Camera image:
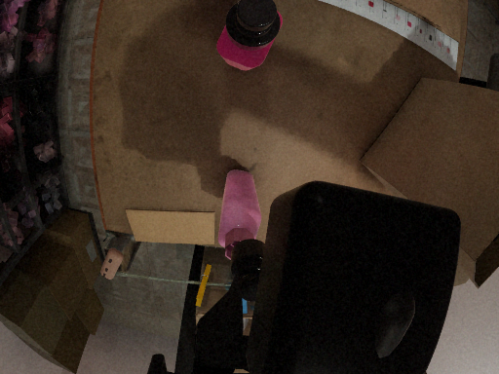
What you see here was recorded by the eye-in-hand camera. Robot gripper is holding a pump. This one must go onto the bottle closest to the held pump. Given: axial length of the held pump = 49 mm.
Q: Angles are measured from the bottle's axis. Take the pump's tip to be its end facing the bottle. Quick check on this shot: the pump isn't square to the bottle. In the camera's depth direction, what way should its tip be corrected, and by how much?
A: Toward the camera, 7°

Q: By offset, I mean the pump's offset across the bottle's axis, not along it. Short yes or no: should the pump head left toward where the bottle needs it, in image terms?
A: Yes

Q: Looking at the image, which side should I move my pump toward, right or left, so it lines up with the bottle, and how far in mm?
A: Left, 9.5 mm

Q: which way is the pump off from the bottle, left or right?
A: right
